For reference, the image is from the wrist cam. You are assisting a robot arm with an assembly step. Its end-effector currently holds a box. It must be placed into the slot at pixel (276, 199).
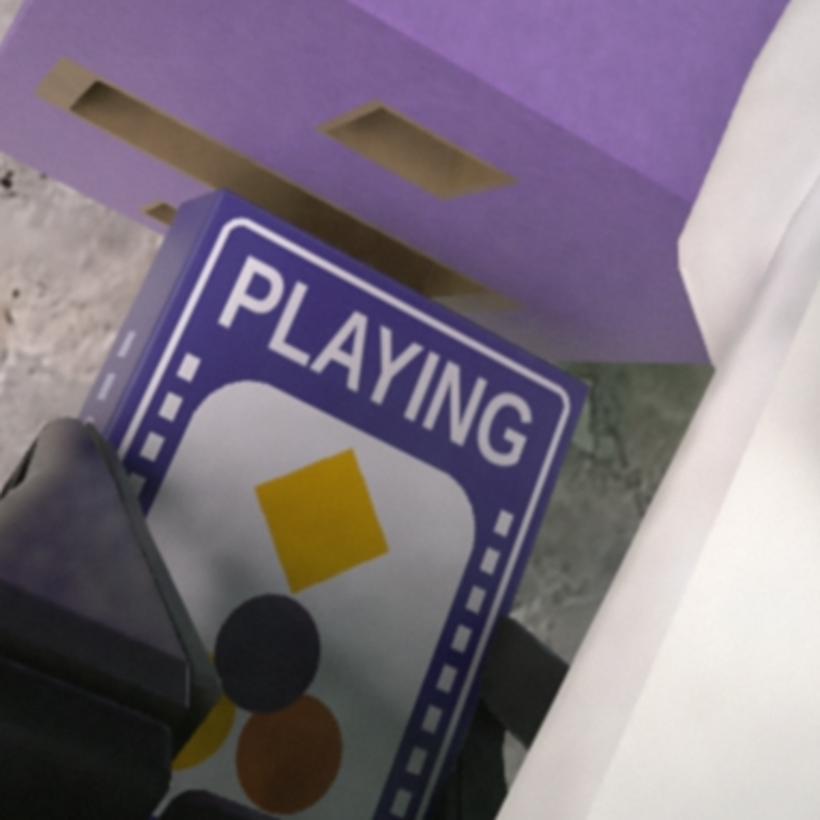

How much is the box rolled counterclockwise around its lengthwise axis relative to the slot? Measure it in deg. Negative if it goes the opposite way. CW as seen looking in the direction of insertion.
-0.9
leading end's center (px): (385, 291)
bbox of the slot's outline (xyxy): [68, 79, 490, 298]
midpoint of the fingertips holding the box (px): (262, 562)
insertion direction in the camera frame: [0.40, -0.87, 0.29]
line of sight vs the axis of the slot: 75.9°
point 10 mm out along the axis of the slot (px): (247, 261)
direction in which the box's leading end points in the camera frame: [0.40, -0.87, 0.30]

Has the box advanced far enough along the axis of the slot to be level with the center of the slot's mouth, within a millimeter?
no
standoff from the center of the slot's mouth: 6.1 mm
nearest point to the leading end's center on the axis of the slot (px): (259, 237)
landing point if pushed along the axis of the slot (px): (401, 253)
